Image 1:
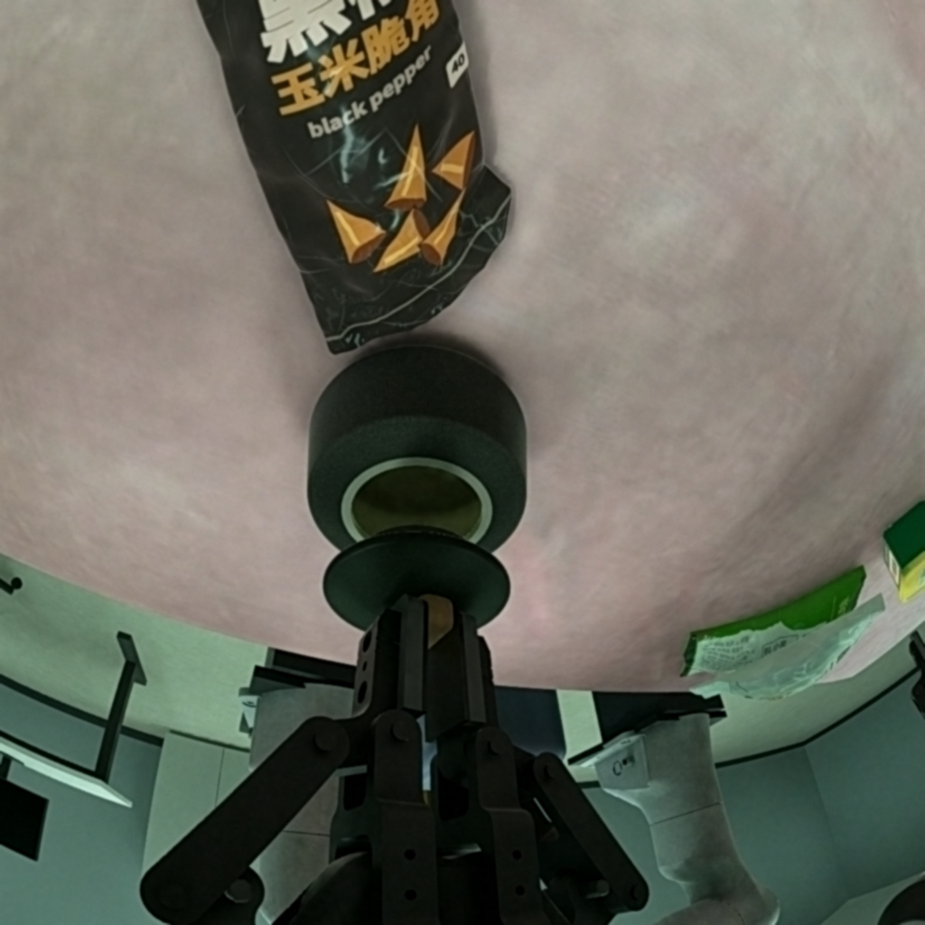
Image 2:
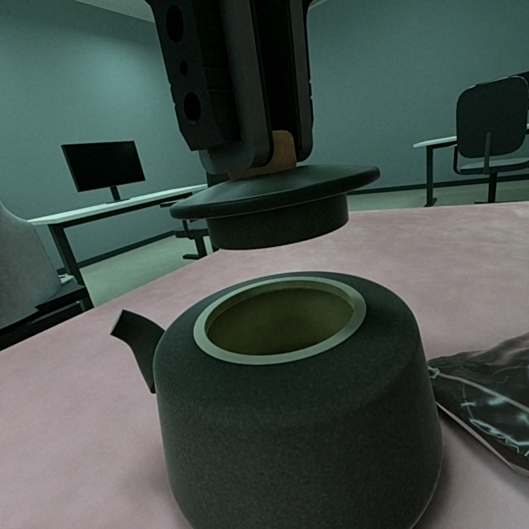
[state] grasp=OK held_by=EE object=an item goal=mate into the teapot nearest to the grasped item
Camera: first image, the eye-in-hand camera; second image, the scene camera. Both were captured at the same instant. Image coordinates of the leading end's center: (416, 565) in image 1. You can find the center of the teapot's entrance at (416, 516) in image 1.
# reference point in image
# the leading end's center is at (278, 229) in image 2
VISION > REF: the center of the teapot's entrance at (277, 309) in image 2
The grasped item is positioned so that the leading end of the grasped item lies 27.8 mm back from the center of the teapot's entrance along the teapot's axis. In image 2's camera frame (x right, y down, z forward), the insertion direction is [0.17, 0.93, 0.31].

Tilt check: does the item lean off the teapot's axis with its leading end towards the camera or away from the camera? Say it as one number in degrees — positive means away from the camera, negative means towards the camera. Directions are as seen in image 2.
-1
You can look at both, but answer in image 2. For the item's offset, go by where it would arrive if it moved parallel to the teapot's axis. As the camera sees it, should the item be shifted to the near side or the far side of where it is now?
the far side
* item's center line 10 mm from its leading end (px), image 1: (416, 590)
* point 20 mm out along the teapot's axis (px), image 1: (416, 557)
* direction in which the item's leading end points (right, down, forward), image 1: [-0.05, -0.65, 0.76]
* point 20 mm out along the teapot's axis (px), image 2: (267, 254)
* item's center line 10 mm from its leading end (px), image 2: (273, 196)
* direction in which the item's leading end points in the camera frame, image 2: [0.18, 0.94, 0.30]
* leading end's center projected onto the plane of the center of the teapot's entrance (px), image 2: (291, 309)
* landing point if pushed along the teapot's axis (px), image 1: (417, 507)
